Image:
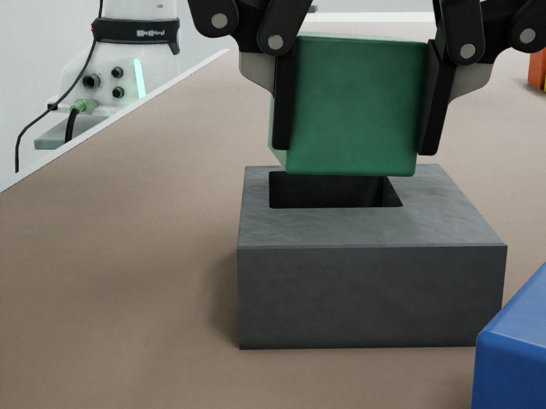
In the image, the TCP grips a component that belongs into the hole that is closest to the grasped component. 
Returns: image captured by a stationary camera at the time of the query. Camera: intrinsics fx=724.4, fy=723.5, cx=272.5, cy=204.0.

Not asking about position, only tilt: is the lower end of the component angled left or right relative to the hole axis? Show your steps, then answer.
Lower end at (336, 162)
30 mm back along its center line: (342, 87)
If it were straight, that would be at (337, 88)
The difference has a component of 5.0 px right
At about 2.57 px/mm, that's 5.0 / 2.57 = 1.9 mm
Its top leans asin(1.9 / 30) = 4° that way, so its lower end points left
Answer: Left
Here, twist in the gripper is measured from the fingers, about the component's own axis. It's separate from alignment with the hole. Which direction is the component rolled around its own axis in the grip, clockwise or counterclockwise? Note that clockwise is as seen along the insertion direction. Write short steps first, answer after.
Across its lower end, its midline runs from (275, 160) to (395, 163)
Square in the fingers, that would run from (274, 159) to (397, 165)
So it's rolled about 7° counterclockwise
Answer: Counterclockwise
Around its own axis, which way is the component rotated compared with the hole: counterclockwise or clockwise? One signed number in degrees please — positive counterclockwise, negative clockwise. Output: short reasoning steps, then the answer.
Across its lower end, its midline runs from (275, 160) to (395, 163)
Matched to the hole, that would run from (274, 158) to (397, 165)
So it's rolled about 8° counterclockwise
Answer: 8
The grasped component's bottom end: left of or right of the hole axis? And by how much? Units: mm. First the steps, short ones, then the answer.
Lower end at (336, 162), hole at (331, 187)
Gap along the axis ≈ 10.5 mm
Pushed straight in, it lands at (335, 187)
Its miss has a component of 4.9 px right
Scale that way ≈ 2.47 px/mm
Offset = 4.9 / 2.47 = 2.0 mm
Answer: 2.0 mm right
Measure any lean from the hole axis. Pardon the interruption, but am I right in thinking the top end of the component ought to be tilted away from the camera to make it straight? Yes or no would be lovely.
No
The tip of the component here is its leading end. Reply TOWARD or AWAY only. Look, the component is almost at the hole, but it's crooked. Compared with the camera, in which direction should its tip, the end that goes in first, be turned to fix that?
AWAY
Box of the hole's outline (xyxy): [268, 169, 404, 208]
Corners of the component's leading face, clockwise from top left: (266, 148), (378, 151), (415, 178), (286, 175)
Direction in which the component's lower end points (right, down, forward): [-0.06, 0.96, 0.26]
